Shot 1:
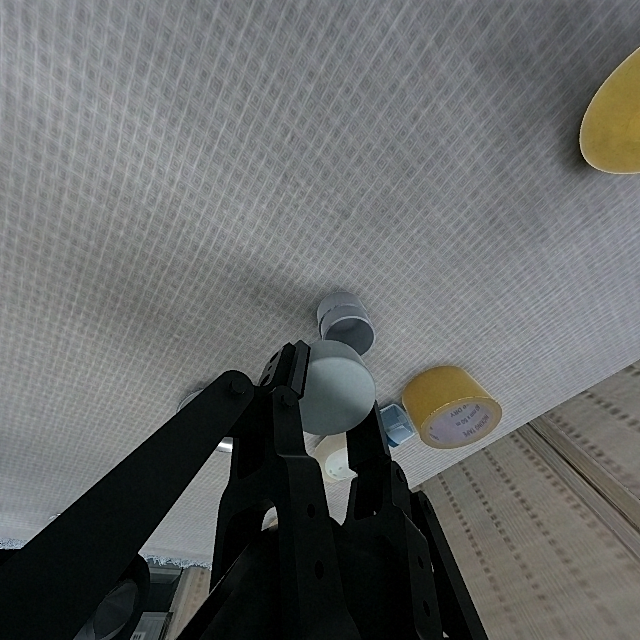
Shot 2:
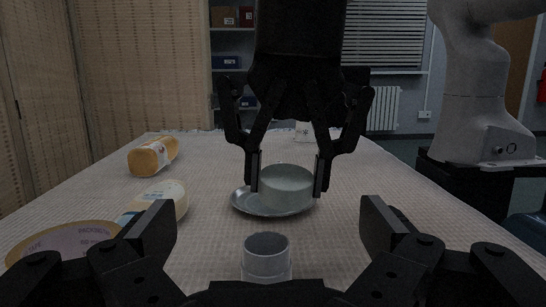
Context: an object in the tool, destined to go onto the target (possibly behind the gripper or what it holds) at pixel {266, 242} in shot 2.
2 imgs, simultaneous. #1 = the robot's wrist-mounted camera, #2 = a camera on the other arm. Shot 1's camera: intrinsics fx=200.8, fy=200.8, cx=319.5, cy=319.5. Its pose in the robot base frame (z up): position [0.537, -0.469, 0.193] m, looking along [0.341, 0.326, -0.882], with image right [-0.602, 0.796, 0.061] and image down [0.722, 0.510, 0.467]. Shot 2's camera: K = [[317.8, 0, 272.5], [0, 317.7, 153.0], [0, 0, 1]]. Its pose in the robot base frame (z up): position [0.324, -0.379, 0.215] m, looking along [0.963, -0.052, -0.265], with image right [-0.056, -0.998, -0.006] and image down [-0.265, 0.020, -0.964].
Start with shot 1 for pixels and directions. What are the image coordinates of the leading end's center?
(325, 376)
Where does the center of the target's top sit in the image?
(349, 339)
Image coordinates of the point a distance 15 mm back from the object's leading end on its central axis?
(329, 391)
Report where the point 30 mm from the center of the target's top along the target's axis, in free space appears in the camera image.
(357, 363)
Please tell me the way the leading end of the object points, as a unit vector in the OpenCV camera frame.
[-0.12, -0.31, 0.94]
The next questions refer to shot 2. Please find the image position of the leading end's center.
(284, 195)
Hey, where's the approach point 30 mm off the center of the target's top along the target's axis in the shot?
(265, 213)
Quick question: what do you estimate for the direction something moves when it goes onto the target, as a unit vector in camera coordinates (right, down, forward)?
[0.01, 0.96, 0.27]
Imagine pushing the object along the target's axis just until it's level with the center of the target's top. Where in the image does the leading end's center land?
(284, 234)
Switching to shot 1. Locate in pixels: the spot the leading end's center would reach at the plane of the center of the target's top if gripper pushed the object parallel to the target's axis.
(321, 340)
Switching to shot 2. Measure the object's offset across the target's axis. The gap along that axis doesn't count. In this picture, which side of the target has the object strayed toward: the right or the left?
It has strayed toward the right.
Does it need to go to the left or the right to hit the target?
left
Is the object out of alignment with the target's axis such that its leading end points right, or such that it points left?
left
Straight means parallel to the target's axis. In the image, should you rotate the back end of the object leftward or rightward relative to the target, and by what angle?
Leftward, 4°
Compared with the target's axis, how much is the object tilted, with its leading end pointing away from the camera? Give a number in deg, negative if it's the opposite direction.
10
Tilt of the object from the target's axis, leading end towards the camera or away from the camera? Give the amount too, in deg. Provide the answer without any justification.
10° away
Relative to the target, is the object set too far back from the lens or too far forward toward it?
Too far back from the lens, 15 mm.
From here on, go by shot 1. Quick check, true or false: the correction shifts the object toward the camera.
False
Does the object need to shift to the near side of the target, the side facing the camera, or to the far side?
far
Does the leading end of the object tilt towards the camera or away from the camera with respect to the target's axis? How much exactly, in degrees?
9° away
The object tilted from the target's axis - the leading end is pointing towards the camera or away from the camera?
away
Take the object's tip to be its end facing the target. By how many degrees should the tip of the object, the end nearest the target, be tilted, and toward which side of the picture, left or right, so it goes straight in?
5° to the right
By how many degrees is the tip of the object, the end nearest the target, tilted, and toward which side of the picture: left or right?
5° to the left
